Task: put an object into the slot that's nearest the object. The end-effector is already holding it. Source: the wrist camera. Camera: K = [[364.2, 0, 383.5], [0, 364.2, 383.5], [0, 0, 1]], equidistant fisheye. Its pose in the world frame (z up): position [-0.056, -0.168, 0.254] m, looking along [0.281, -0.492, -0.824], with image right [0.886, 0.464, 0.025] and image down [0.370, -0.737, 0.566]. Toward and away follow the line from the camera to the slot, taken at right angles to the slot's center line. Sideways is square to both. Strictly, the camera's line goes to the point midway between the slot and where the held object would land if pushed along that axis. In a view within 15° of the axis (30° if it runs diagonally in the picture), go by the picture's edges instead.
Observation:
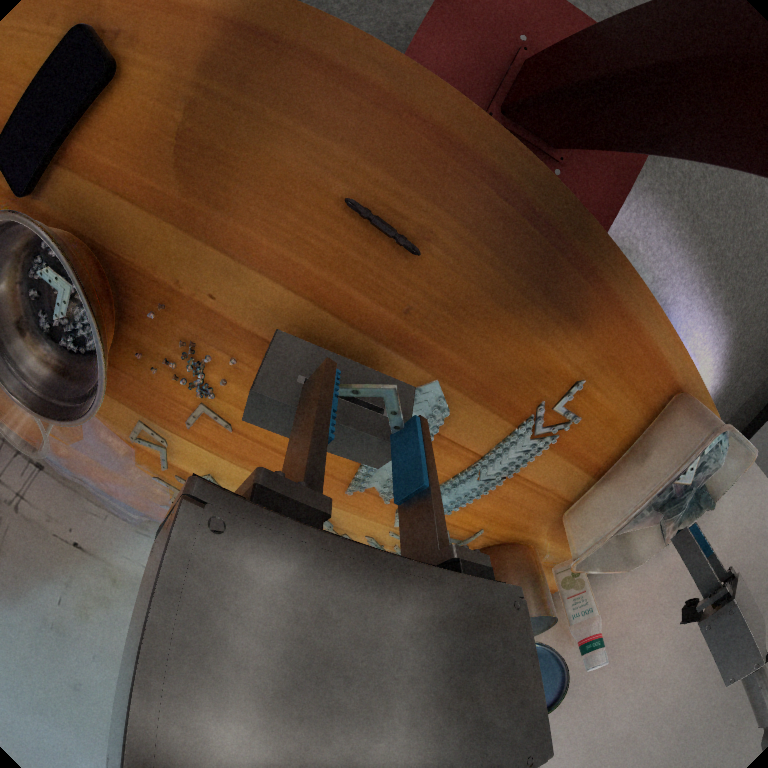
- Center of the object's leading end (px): (356, 414)
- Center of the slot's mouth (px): (345, 396)
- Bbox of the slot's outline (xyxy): [303, 377, 384, 414]
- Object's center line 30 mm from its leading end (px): (390, 391)
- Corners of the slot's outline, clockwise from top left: (305, 377), (384, 409), (383, 414), (303, 383)
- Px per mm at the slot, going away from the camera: 1.3
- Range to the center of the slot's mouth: 22.4 cm
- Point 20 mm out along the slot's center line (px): (357, 381)
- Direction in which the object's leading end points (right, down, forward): [-0.59, 0.44, 0.68]
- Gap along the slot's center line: 19.9 mm
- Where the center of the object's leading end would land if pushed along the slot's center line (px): (343, 428)
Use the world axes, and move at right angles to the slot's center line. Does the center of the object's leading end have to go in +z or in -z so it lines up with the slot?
-z
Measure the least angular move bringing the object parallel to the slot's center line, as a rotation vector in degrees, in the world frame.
[3, -4, 9]
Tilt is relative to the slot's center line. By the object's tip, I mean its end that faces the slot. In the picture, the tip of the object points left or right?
left
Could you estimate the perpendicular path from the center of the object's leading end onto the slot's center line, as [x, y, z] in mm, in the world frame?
[-3.9, 7.8, -19.5]
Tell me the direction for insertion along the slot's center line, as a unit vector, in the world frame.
[0.00, -0.93, -0.37]
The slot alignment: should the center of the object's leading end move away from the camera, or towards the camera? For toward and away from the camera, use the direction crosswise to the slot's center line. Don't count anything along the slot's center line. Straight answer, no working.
Away
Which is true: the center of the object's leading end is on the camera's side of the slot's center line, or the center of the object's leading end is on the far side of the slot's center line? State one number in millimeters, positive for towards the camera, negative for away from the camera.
17.8
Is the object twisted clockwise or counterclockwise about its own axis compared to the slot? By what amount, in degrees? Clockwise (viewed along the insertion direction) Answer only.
Clockwise, 1°
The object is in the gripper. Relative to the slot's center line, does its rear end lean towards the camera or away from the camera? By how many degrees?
Away, 6°
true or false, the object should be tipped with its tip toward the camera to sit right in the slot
false
